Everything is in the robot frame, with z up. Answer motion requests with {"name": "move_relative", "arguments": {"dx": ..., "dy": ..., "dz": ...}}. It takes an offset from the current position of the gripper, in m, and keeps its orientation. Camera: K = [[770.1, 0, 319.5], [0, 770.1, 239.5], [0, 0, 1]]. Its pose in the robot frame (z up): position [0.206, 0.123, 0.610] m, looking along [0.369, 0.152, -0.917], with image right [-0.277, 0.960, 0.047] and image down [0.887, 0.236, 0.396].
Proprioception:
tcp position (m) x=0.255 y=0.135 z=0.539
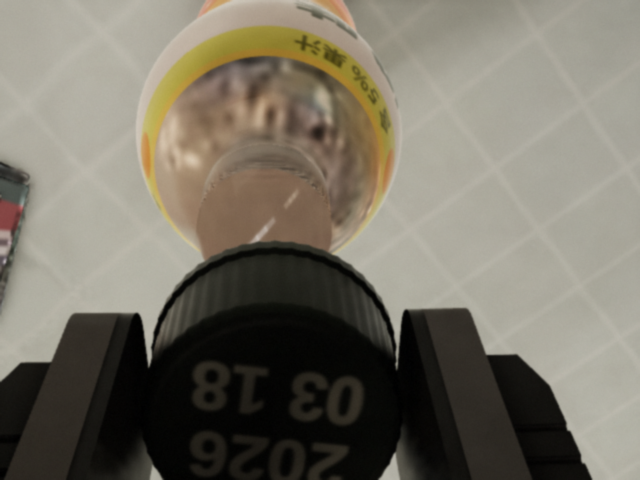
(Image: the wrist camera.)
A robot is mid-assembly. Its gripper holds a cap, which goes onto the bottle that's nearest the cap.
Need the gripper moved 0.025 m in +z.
{"name": "move_relative", "arguments": {"dx": 0.000, "dy": 0.000, "dz": 0.025}}
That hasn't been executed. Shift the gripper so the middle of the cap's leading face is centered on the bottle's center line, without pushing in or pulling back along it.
{"name": "move_relative", "arguments": {"dx": 0.003, "dy": -0.001, "dz": 0.000}}
